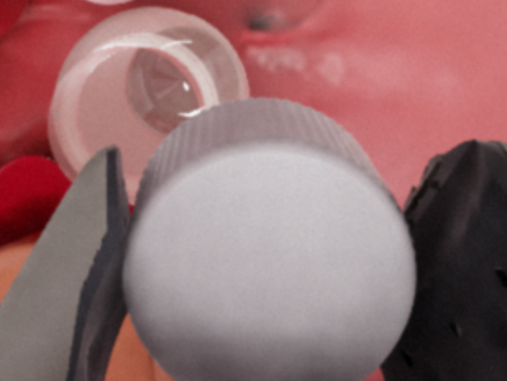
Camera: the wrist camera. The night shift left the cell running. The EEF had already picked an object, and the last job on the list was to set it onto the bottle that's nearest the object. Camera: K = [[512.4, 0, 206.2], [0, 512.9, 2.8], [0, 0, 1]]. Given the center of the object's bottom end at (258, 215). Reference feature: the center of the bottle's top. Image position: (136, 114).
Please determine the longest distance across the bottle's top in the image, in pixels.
161
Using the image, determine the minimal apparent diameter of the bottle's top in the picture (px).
155
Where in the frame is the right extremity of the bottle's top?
(215, 115)
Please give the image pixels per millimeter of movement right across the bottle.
3.7
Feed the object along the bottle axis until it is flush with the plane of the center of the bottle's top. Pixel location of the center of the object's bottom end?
(247, 159)
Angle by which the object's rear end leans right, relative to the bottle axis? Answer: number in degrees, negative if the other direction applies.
1
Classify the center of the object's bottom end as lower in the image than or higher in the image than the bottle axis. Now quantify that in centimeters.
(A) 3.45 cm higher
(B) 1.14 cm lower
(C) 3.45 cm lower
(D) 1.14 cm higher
B
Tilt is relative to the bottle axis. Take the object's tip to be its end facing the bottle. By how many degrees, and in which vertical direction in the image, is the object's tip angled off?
13° up
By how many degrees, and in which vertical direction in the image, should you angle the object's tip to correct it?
13° down
